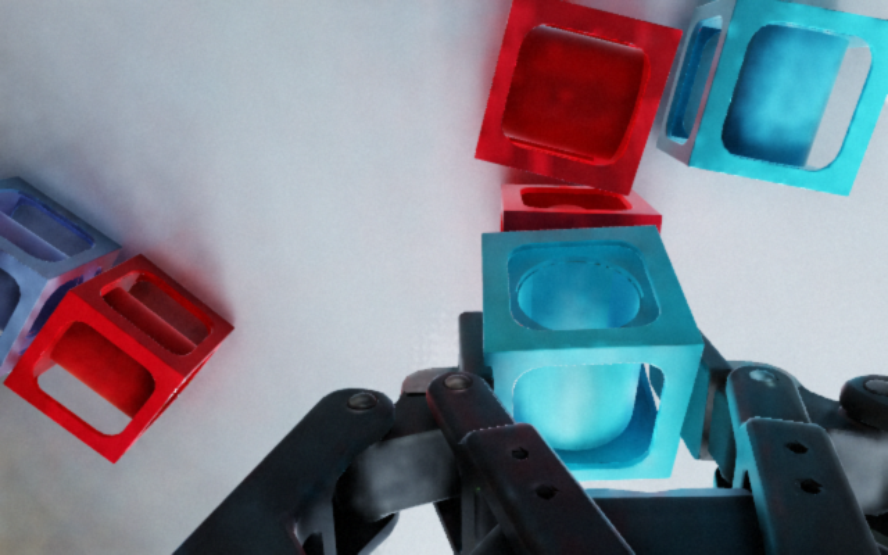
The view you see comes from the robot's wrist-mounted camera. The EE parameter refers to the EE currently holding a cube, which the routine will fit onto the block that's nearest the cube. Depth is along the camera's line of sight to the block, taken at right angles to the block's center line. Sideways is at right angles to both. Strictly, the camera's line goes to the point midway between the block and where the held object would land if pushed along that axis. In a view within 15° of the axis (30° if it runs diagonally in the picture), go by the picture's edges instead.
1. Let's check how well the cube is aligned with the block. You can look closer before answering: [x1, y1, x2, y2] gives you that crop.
[380, 150, 740, 510]
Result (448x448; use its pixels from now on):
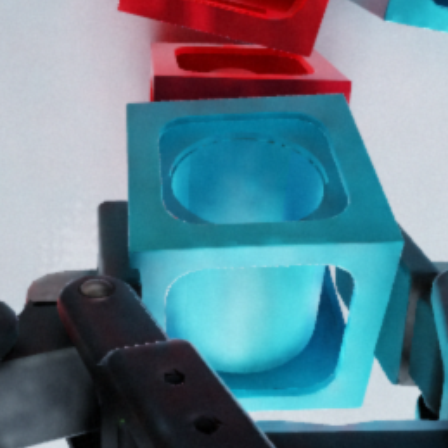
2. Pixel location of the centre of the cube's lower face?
[228, 181]
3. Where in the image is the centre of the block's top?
[246, 171]
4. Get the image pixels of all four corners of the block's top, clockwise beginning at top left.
[152, 75], [353, 78], [335, 261], [148, 256]
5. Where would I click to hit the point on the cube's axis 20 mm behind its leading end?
[242, 242]
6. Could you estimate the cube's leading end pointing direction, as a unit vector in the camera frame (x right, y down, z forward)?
[0.00, -0.60, 0.80]
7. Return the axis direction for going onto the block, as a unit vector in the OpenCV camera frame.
[0.07, -0.31, 0.95]
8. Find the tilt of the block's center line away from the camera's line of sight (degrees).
20
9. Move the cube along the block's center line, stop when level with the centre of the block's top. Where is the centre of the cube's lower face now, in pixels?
[223, 166]
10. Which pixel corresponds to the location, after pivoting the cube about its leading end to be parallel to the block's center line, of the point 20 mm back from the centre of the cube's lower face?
[238, 214]
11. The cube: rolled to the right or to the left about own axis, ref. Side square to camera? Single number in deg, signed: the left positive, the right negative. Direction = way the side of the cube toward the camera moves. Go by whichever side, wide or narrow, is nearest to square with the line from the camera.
-13
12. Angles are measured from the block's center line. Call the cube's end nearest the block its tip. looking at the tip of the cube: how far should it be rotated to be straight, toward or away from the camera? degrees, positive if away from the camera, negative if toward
+19°
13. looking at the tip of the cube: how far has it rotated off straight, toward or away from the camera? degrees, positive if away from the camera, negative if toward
-19°
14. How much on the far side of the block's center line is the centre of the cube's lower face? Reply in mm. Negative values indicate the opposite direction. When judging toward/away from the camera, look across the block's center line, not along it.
-3.0
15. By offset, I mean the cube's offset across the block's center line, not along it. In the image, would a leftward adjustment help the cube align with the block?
No
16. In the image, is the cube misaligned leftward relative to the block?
Yes
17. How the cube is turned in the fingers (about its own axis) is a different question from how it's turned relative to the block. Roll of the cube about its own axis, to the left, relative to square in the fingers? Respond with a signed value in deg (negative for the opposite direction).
2
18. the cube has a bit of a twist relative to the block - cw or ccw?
ccw
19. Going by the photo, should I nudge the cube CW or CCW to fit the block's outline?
Nudge it 2° CW.
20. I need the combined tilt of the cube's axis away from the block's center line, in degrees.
20
